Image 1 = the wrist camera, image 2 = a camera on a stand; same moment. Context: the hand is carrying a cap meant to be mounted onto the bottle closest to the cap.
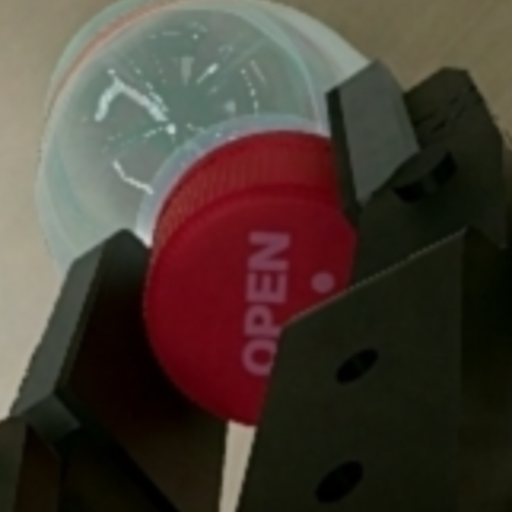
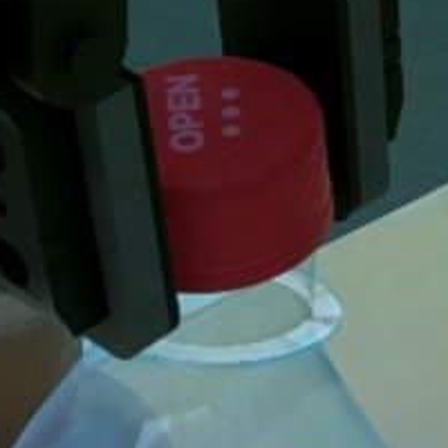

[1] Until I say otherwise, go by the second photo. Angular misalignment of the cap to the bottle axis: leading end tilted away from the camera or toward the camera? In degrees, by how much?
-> away, 13°
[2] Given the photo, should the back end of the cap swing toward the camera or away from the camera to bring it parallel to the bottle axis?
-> away
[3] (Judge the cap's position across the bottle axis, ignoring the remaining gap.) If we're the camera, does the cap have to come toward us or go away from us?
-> toward us
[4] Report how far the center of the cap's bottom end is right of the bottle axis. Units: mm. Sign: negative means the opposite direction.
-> -0.2
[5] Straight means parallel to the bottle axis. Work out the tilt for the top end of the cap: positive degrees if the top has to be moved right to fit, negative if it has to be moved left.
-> +7°
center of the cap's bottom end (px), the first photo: (283, 254)
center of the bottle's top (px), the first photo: (269, 250)
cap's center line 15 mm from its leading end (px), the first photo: (283, 318)
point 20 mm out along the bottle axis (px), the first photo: (298, 291)
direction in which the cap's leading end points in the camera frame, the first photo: [0.02, -0.46, 0.89]
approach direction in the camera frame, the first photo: [-0.14, -0.26, 0.96]
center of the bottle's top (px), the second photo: (211, 300)
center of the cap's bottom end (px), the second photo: (213, 218)
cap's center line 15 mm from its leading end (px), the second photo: (201, 117)
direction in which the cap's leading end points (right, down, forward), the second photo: [-0.01, 0.82, 0.57]
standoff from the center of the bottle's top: 10.1 mm
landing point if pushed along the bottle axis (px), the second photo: (209, 294)
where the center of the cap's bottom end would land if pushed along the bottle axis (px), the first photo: (269, 236)
